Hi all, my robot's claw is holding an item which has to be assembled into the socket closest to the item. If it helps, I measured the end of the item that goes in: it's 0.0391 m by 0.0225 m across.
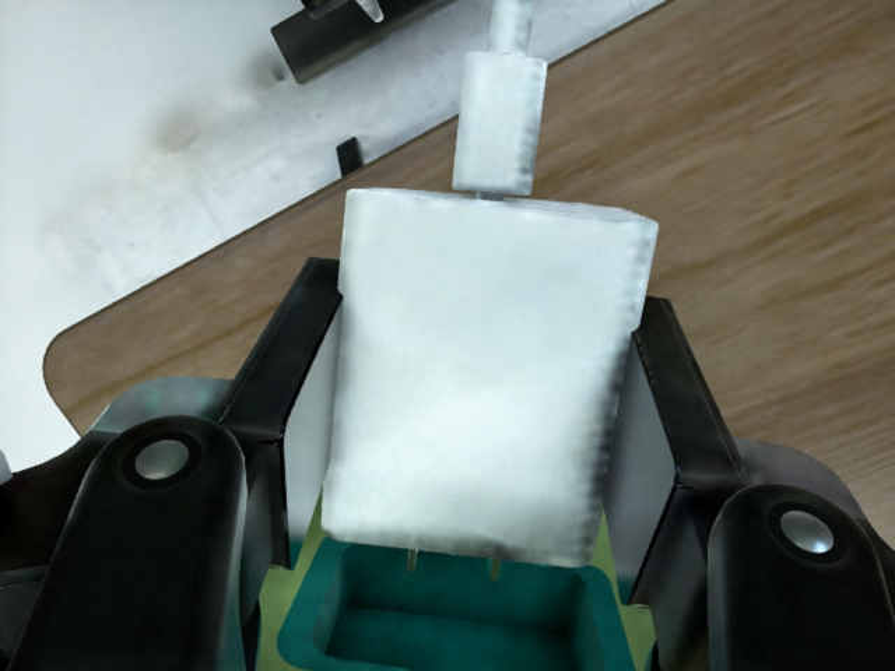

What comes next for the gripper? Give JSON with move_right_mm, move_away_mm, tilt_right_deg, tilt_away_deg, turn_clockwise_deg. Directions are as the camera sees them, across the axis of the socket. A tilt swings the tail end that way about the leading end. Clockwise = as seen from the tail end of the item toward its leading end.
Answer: {"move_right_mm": 2.4, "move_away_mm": -1.5, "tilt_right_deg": 1, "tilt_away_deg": -4, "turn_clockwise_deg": 2}

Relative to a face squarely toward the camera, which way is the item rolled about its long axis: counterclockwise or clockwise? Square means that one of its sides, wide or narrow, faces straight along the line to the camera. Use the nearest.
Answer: counterclockwise

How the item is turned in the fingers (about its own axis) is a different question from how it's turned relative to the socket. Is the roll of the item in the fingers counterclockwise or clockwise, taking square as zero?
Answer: counterclockwise

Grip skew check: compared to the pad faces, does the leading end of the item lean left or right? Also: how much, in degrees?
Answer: 1° right
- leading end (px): (451, 565)
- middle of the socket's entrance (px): (461, 608)
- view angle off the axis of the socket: 49°
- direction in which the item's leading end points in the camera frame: [-0.11, 0.97, 0.24]
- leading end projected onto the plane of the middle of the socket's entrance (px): (447, 598)
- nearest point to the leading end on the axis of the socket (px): (466, 574)
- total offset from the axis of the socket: 2.8 mm
